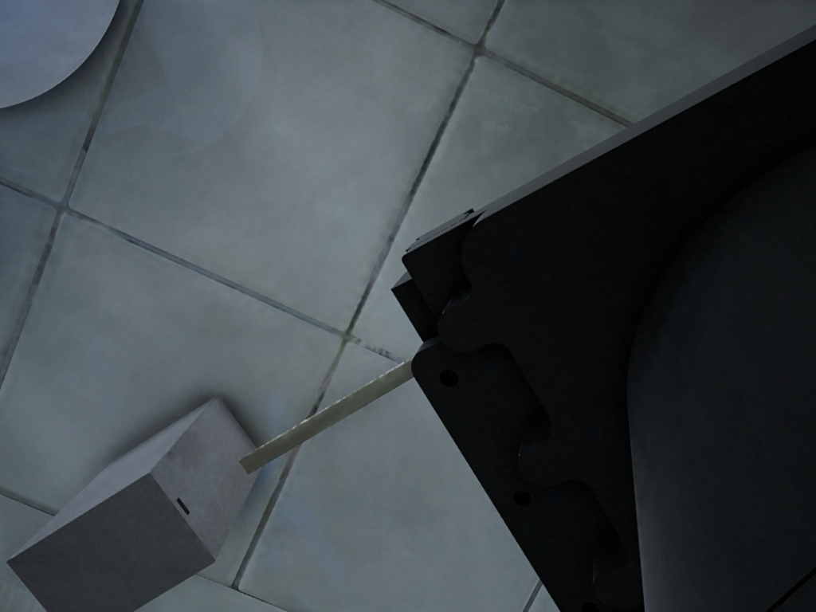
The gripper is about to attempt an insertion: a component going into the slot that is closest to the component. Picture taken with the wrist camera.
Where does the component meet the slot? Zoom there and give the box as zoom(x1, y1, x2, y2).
zoom(140, 340, 370, 570)
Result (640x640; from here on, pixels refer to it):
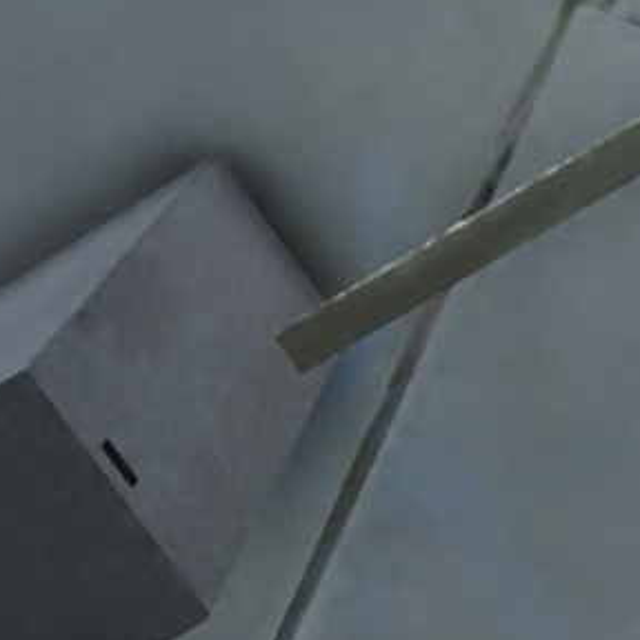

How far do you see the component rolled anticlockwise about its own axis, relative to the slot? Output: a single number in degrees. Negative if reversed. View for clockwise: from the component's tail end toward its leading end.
1.3

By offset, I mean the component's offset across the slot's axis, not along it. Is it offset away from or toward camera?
Toward

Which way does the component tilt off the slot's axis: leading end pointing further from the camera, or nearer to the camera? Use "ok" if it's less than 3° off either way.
ok

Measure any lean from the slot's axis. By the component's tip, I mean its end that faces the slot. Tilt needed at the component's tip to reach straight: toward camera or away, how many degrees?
Away, 1.5°

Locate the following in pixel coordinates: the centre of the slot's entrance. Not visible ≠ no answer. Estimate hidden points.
(119, 463)

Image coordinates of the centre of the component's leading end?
(289, 352)

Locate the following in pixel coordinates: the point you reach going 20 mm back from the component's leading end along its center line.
(460, 251)

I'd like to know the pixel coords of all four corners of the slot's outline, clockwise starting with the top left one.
(106, 437), (139, 479), (132, 489), (100, 446)

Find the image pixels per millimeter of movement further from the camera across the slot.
5.3

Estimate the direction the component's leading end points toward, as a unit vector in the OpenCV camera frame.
[-0.86, 0.51, 0.05]

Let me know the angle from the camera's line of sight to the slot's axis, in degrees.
60.8°

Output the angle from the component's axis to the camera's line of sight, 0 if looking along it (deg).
67.8°

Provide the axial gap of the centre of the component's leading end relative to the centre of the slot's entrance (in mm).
22 mm
